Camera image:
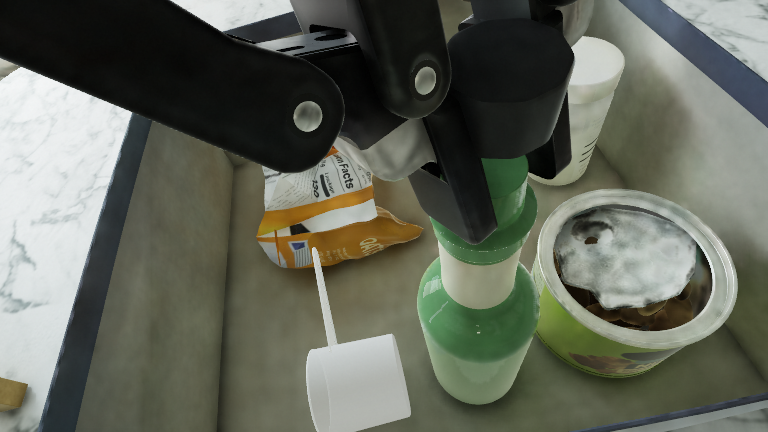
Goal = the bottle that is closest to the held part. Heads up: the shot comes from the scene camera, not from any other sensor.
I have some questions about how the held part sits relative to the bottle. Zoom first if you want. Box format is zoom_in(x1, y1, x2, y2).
zoom_in(370, 20, 620, 270)
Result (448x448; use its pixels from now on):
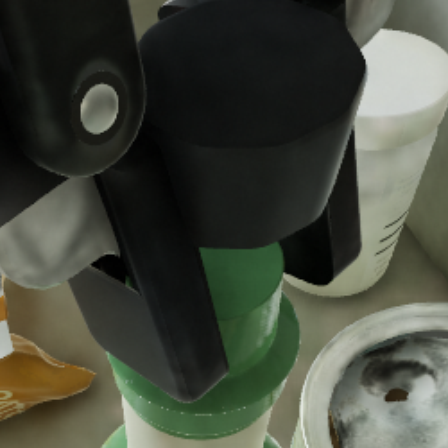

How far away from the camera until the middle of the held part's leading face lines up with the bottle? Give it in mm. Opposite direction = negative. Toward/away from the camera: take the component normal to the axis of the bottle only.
-0.6

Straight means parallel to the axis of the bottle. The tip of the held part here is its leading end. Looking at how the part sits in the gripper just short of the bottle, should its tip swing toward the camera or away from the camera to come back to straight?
Its tip should swing 3.8° toward the camera.

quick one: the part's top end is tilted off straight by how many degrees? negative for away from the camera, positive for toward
+3.8°

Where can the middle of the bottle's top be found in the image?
(202, 260)

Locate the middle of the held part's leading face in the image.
(227, 173)

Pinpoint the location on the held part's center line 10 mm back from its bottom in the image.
(235, 103)

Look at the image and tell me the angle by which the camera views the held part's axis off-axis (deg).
43.7°

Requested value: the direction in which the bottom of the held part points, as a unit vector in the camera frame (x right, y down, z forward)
[0.16, 0.50, 0.85]

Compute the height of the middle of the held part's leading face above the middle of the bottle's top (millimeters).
14.1 mm

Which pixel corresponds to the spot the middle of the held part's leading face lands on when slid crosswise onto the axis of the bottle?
(207, 177)

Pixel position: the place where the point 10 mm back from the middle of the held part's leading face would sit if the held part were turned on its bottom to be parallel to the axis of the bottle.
(233, 99)

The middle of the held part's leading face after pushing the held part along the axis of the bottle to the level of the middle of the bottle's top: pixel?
(220, 257)
